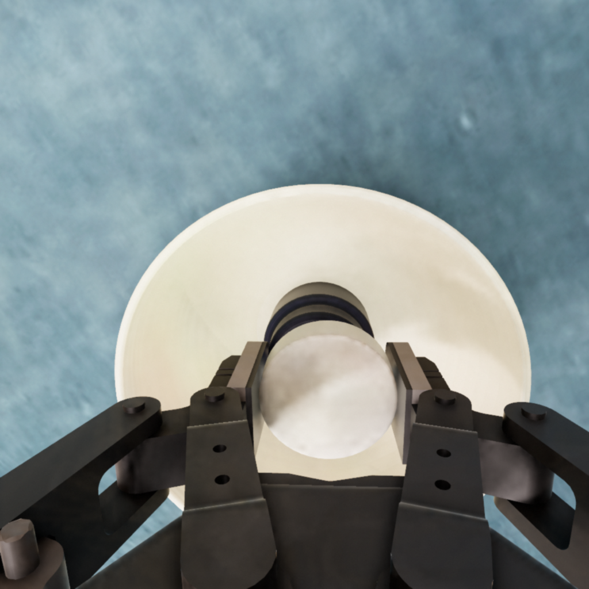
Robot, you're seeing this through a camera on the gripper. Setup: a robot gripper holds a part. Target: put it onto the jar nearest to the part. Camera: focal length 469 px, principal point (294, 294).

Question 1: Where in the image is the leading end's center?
(327, 380)

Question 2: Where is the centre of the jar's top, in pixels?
(318, 362)

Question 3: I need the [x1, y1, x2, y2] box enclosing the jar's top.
[267, 314, 369, 408]

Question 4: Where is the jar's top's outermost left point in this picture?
(267, 362)

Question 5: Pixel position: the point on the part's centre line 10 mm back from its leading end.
(327, 395)

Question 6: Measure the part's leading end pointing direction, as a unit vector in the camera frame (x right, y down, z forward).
[0.06, -0.27, 0.96]

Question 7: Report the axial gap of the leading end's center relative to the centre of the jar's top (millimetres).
9.8 mm

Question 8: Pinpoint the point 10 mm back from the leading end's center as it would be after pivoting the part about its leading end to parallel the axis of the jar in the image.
(327, 395)

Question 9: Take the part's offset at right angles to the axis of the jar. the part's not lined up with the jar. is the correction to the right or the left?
to the left

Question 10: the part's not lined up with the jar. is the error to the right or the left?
to the right

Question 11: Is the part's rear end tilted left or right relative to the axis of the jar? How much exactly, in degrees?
Right, 0.2°

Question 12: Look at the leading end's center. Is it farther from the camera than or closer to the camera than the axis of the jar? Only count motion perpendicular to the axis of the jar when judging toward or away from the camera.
Farther
